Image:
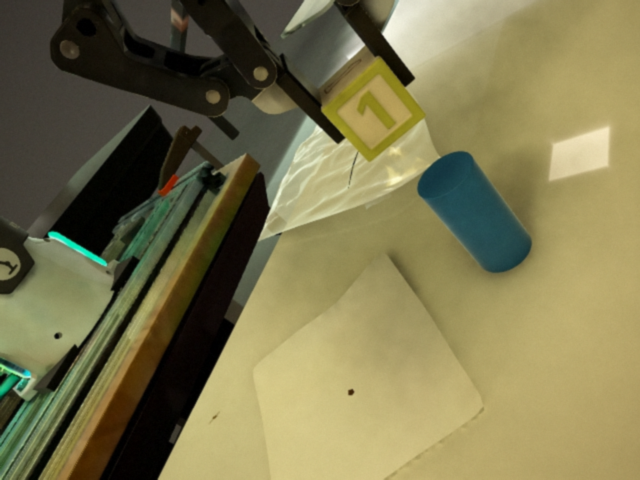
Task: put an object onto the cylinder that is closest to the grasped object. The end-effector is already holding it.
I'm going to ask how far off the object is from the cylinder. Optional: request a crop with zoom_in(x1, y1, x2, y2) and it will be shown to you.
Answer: zoom_in(290, 30, 520, 260)
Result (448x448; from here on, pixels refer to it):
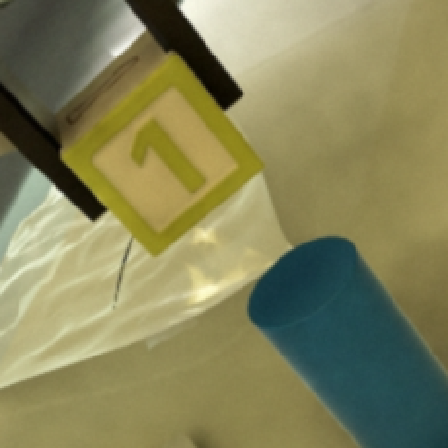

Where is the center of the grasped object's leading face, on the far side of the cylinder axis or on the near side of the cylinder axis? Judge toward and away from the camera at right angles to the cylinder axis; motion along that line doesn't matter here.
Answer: far side

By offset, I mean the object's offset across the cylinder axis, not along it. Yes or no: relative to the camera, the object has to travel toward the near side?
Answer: Yes

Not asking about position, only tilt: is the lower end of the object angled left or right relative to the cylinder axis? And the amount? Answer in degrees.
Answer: 1° right

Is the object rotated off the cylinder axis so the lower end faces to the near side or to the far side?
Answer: near side

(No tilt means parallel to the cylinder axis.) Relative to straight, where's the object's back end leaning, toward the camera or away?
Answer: It's leaning away from the camera.

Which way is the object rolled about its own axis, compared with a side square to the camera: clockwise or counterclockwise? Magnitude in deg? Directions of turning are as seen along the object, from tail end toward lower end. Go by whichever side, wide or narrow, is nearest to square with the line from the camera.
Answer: 3° clockwise

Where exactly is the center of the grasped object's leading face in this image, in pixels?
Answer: (195, 191)

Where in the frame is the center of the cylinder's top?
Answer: (299, 280)

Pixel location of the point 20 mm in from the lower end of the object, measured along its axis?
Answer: (138, 124)

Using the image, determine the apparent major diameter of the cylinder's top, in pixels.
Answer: 127

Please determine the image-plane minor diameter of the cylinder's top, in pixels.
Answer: 65

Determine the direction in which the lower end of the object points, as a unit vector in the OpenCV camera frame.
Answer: [0.67, 0.60, 0.44]

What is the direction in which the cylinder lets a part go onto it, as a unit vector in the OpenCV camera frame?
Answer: [0.65, 0.60, 0.46]

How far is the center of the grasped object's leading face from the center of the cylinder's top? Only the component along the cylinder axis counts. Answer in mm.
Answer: 34 mm

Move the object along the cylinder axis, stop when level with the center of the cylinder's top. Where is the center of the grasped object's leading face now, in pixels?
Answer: (277, 291)
